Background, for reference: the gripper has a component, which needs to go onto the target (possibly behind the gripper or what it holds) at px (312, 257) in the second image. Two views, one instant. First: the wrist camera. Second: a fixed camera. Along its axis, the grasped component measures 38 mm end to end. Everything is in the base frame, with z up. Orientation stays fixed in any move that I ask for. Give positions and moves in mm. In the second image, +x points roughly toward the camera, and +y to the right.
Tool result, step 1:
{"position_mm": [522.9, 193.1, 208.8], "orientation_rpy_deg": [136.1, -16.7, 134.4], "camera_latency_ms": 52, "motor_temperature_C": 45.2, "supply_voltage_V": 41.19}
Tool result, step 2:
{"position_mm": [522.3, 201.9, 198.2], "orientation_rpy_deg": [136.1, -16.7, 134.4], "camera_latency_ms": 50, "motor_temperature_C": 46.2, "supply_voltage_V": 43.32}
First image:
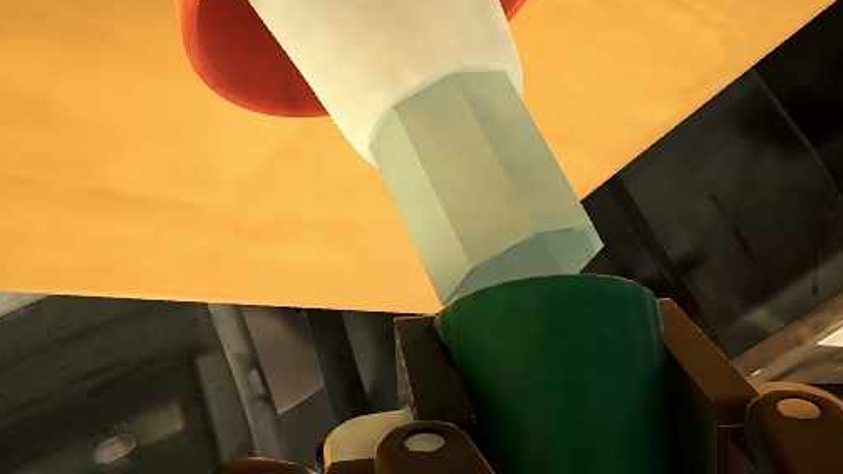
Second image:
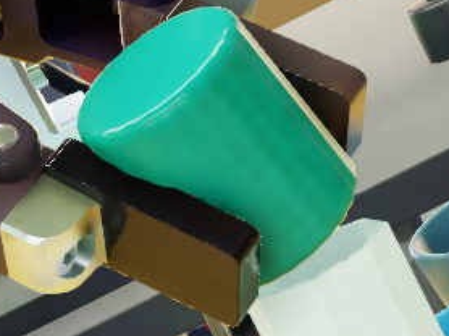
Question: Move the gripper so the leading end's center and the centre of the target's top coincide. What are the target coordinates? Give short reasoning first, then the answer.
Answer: Now at [522.3, 201.9, 198.2]
Move by [1.8, 2.9, -7.3]
x: 522.3 + 1.8 = 524.1
y: 201.9 + 2.9 = 204.8
z: 198.2 - 7.3 = 190.9
Final answer: [524.1, 204.8, 190.9]
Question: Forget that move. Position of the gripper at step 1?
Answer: [522.9, 193.1, 208.8]
